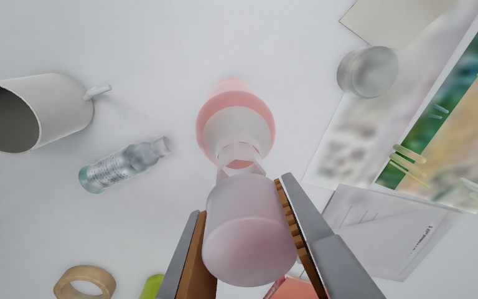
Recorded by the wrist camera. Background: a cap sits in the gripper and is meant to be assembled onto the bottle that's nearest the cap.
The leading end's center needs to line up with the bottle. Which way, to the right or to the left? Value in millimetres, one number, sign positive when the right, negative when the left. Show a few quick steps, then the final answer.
Leading end at [246, 208], bottle at [240, 179]
Gap along the axis ≈ 19.0 mm
Pushed straight on, it lands at [243, 182]
Its miss has a component of 1.8 px to the right
Scale that way ≈ 2.12 px/mm
Offset = 1.8 / 2.12 = 0.8 mm
Final answer: -0.8
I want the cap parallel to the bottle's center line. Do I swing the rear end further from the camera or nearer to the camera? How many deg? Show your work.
If it were straight, the cap would be seen about 38° from end-on
It's seen about 39° from end-on
Its rear end leans 39 - 38 = 1° further from the camera, so its leading end points nearer to the camera
Final answer: 1° nearer
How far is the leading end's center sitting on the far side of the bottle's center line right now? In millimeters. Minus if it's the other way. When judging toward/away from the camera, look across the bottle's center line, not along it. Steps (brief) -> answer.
Leading end at [246, 208], bottle at [240, 179]
Gap along the axis ≈ 19.0 mm
Pushed straight on, it lands at [243, 182]
Its miss has a component of 3.4 px further from the camera
Scale that way ≈ 1.83 px/mm
Offset = 3.4 / 1.83 = 1.9 mm
Final answer: 1.9
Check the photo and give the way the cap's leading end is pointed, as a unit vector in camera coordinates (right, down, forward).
[-0.03, -0.40, 0.92]
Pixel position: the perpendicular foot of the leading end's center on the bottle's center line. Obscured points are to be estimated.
[243, 204]
